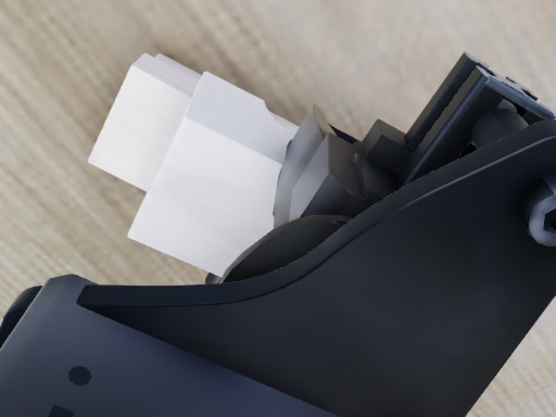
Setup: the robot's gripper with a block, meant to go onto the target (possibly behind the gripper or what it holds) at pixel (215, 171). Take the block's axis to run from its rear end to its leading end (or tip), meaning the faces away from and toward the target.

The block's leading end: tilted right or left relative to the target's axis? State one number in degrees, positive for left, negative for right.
+1
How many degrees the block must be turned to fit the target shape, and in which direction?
2° clockwise
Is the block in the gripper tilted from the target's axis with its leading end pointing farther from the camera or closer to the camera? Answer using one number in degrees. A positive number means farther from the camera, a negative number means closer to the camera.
-3
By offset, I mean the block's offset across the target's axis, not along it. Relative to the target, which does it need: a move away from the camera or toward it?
away
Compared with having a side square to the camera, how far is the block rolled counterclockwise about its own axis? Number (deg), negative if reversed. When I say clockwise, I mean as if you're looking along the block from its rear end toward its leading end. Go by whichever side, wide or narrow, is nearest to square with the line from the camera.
-30
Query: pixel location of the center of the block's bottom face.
[294, 180]
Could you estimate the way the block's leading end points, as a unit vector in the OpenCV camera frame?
[0.01, -0.50, 0.87]
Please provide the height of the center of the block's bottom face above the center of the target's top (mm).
7.5
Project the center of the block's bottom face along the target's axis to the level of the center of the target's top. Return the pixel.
[294, 168]
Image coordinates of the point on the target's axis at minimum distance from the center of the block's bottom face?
[212, 183]
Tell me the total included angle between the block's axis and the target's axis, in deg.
3
